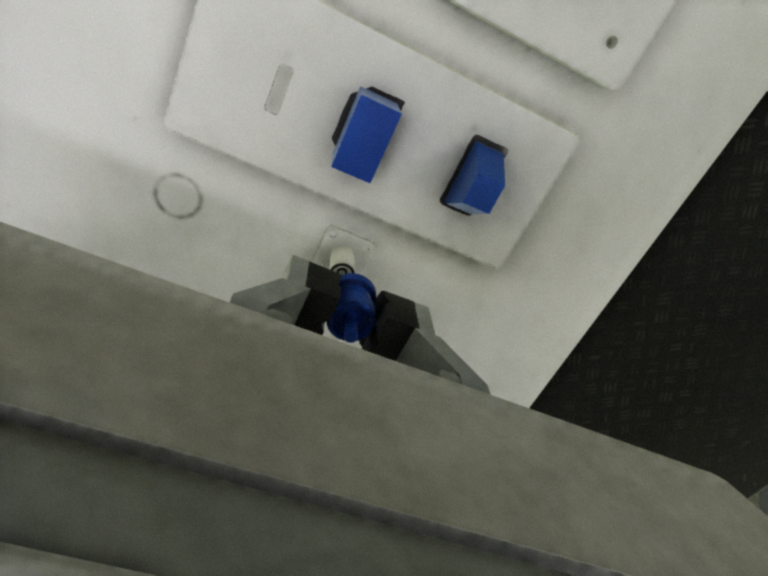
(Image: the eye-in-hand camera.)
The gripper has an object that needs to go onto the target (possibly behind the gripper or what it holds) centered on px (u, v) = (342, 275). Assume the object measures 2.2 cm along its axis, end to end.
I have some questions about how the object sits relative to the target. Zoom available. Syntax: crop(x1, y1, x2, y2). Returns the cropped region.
crop(280, 240, 430, 390)
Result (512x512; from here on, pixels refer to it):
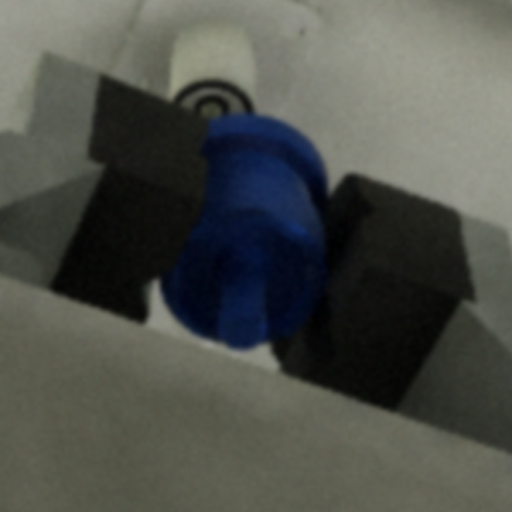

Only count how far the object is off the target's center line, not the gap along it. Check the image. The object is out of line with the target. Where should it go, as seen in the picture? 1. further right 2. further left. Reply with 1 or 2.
2

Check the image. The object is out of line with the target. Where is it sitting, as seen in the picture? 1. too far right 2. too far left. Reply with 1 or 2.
1

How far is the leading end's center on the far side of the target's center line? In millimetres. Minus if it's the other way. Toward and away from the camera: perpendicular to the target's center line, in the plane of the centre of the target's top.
-2.2

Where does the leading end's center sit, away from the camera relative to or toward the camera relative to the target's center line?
Toward

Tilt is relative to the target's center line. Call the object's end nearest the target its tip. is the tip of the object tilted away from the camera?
no

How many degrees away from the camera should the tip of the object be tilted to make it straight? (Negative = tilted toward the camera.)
2.3°

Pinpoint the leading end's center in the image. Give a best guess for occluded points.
[244, 184]

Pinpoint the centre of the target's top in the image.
[211, 121]

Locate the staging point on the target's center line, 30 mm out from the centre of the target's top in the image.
[206, 289]

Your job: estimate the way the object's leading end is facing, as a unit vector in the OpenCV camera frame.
[-0.04, -0.51, 0.86]

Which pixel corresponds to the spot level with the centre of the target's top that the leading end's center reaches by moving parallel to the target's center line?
[243, 100]

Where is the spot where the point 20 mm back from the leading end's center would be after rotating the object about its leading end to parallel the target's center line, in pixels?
[244, 309]
